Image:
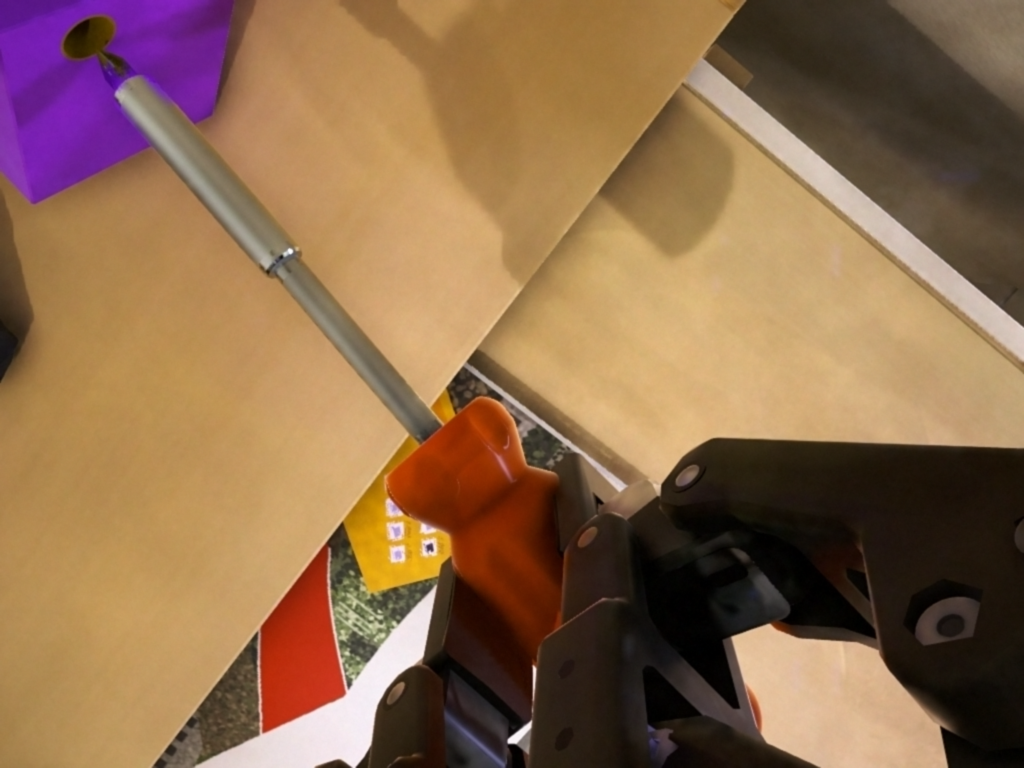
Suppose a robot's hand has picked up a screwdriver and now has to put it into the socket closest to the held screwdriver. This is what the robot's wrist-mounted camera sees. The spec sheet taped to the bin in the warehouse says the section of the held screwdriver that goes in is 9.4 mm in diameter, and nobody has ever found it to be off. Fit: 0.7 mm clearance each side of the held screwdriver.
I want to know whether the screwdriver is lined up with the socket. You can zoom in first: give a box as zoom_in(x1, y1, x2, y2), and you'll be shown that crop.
zoom_in(10, 0, 220, 210)
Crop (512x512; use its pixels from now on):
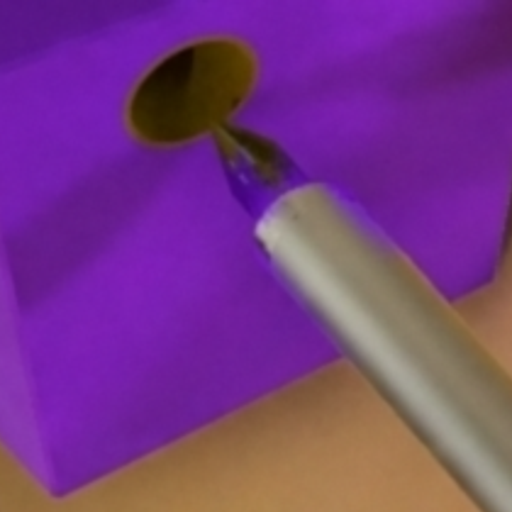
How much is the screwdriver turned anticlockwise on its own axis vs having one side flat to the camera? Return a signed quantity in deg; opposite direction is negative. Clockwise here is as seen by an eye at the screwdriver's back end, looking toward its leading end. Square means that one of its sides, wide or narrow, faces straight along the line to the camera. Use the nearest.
-24
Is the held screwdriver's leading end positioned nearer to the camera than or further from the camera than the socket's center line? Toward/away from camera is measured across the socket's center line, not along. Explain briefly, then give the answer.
Leading end at (214, 123), socket at (192, 92)
Gap along the axis ≈ 1.1 mm
Pushed straight in, it lands at (205, 112)
Its miss has a component of 23.4 px further from the camera
Scale that way ≈ 7.49 px/mm
Offset = 23.4 / 7.49 = 3.1 mm
Final answer: further
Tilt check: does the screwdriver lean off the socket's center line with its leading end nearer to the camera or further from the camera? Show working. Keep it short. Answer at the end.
If it were straight, the screwdriver would be seen about 61° from end-on
It's seen about 53° from end-on
Its back end leans 61 - 53 = 8° nearer to the camera, so its leading end points further from the camera
Final answer: further
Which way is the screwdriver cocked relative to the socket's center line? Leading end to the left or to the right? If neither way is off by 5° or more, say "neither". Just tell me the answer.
neither
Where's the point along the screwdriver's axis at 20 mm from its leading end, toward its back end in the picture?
(372, 304)
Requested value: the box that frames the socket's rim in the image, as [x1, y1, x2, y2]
[130, 41, 252, 142]
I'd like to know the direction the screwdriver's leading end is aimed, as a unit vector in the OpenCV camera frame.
[-0.66, -0.75, 0.00]
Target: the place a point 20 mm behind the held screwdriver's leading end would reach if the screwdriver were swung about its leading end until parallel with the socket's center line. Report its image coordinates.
(386, 315)
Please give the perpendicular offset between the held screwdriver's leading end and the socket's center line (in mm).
3.1
